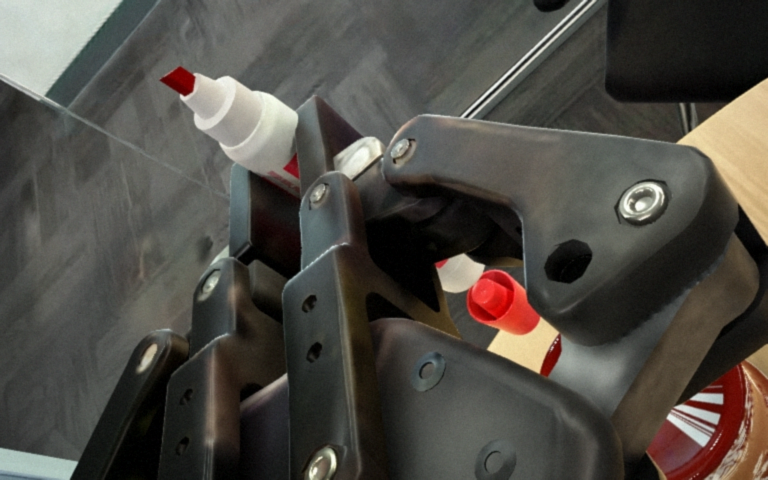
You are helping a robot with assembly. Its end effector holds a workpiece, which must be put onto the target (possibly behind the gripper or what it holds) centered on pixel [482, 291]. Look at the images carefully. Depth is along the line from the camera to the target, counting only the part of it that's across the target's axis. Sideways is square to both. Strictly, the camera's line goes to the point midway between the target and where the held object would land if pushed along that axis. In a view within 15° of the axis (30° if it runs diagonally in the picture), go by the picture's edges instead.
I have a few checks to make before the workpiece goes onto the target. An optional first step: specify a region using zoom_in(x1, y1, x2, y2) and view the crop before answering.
zoom_in(430, 230, 540, 340)
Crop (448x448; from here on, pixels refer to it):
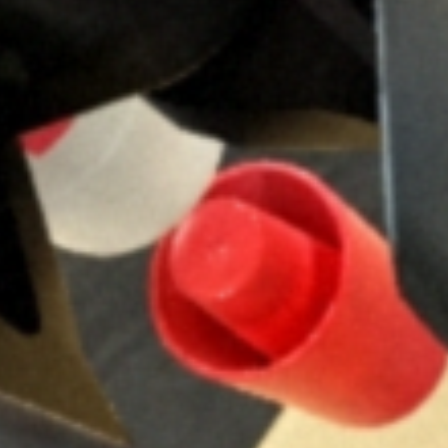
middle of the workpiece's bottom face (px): (124, 145)
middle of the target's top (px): (213, 248)
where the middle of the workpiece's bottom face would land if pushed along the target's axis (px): (247, 226)
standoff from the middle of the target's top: 18.7 mm

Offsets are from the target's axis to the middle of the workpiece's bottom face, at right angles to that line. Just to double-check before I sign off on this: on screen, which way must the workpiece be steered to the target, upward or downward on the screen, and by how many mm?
Downward, 3.0 mm

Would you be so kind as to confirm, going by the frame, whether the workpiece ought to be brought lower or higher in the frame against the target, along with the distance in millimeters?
Lower, 3.0 mm

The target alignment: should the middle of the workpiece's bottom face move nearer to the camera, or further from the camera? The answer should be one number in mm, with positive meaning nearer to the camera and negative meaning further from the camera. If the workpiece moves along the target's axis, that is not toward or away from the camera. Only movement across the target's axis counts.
-1.7

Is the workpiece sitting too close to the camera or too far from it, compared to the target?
Too close
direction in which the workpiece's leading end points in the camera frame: [0.60, 0.37, 0.71]
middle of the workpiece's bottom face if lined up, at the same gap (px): (88, 169)
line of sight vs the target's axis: 37°
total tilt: 1°
